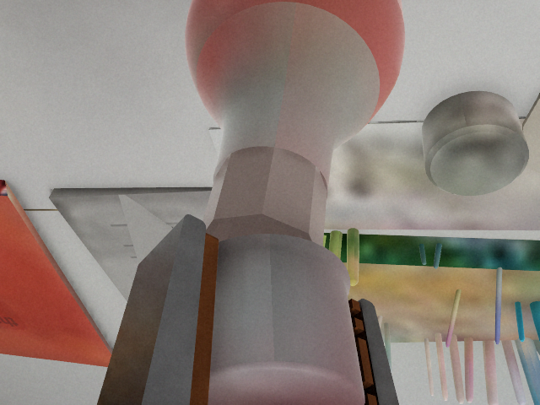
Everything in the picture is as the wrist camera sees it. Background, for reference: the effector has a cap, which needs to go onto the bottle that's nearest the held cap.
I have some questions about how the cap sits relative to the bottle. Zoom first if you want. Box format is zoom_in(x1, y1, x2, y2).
zoom_in(120, 95, 430, 405)
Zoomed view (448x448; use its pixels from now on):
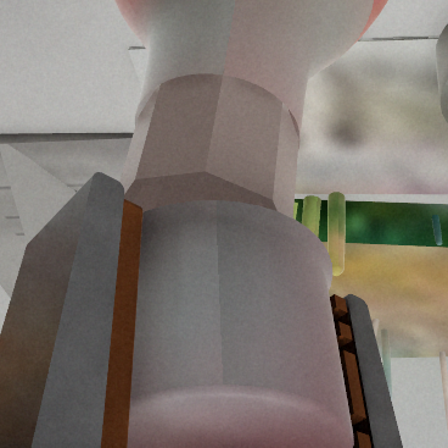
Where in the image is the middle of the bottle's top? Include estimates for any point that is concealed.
(199, 229)
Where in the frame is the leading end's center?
(207, 284)
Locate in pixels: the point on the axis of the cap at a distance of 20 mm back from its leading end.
(212, 440)
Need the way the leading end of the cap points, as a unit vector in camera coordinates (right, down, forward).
[-0.03, -0.70, 0.72]
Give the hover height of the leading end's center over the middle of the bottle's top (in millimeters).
8.2 mm
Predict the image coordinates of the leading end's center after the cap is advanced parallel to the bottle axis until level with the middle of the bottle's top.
(216, 231)
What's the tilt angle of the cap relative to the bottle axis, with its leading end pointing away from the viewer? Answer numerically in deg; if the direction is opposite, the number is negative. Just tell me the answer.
6
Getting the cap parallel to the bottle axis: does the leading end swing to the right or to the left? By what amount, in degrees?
Right, 9°
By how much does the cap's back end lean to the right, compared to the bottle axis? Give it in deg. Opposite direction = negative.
9
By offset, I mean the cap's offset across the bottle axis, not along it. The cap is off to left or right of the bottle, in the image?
Right
